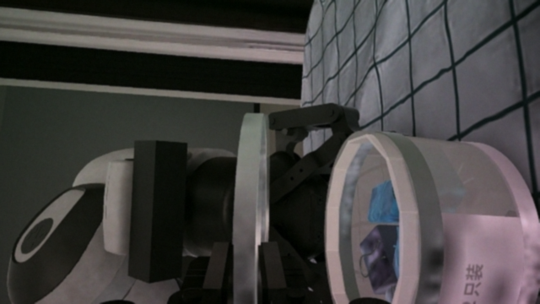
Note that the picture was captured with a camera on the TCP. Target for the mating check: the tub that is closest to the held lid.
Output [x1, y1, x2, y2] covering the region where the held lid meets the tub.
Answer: [250, 14, 540, 304]
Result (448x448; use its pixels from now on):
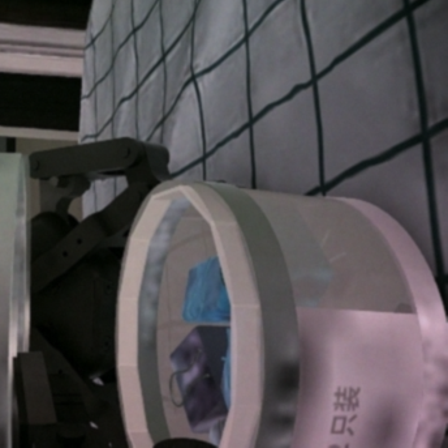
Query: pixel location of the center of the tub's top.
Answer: (163, 338)
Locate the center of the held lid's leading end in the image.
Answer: (24, 333)
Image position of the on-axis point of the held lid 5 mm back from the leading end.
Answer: (7, 333)
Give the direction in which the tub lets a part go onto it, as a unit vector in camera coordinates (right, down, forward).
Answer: [0.98, 0.05, 0.17]
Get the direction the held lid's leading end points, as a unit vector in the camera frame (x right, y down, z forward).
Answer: [1.00, 0.02, -0.03]
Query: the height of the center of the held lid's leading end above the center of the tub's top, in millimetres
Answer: 45 mm
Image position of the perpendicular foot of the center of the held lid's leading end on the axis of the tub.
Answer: (20, 335)
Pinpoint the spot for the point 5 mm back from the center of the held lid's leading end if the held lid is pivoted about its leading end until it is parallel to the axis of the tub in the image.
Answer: (7, 333)
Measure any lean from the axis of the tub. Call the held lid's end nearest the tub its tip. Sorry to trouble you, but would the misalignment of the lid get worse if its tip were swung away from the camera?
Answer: No
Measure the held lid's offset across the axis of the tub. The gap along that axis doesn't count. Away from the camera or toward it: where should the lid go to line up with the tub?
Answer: Away from it
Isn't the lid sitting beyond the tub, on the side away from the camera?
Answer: No
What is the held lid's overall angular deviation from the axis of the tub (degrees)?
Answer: 12°
